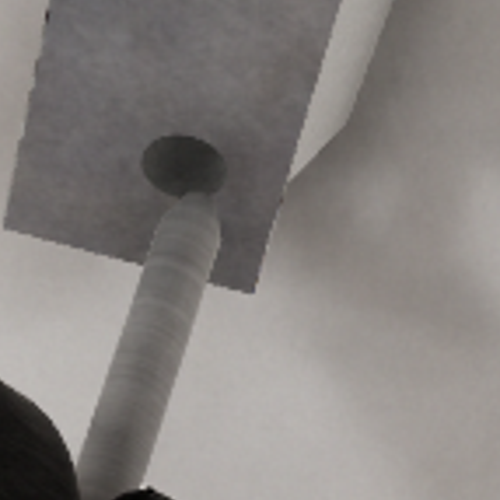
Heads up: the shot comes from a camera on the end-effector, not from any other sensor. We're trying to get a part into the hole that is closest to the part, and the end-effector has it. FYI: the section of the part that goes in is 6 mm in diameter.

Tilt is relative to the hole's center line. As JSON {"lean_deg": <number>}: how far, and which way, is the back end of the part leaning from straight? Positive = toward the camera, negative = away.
{"lean_deg": -8}
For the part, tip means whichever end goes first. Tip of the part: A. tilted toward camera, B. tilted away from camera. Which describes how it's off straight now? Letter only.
A
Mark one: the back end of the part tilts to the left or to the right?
left
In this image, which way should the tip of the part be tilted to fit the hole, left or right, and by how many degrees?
Left, 4 degrees
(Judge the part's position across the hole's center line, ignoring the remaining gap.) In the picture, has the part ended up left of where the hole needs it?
No
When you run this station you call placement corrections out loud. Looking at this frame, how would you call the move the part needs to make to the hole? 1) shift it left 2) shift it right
1
